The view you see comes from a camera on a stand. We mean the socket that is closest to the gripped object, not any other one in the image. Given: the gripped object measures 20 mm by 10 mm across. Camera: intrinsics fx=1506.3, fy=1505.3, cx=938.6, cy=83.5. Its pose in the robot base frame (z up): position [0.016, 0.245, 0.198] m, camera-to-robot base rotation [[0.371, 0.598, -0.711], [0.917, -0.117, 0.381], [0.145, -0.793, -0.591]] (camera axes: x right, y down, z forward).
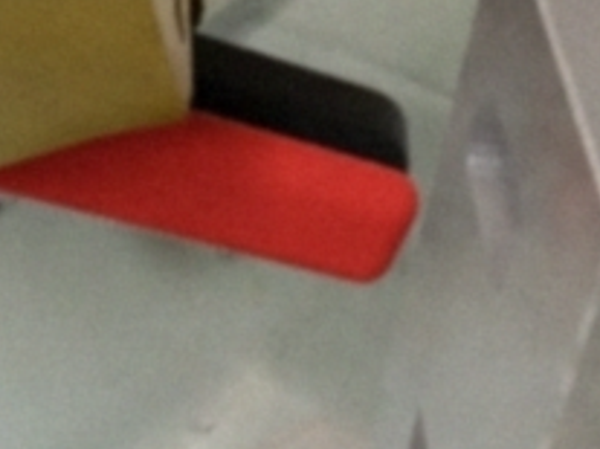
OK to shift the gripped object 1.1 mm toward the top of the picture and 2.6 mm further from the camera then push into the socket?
No. Swing the gripped object's rear end 15 degrees toward the bottom of the picture and 2 degrees further from the camera, pivoting on its leading end. Twist it 6 degrees clockwise, as seen from its rear end. Then make that move, and push it straight in.

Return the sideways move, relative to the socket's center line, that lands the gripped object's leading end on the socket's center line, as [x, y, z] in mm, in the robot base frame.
[-2.7, -0.2, -0.8]

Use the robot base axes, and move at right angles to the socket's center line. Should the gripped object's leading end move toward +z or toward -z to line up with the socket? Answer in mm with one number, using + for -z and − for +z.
0.8

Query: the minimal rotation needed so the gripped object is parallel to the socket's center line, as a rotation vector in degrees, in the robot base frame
[13, 2, 8]

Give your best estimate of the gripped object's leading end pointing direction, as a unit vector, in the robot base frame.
[0.13, 0.89, -0.44]

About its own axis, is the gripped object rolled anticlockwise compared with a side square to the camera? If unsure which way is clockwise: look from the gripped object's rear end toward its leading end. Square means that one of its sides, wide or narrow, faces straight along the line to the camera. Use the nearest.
no

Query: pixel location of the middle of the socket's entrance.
(492, 182)

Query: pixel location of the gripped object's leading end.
(402, 192)

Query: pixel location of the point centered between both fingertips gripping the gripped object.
(112, 103)

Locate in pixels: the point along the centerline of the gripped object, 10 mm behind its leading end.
(285, 157)

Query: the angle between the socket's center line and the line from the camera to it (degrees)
76

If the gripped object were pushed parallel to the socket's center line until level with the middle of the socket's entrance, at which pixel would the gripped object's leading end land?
(498, 195)
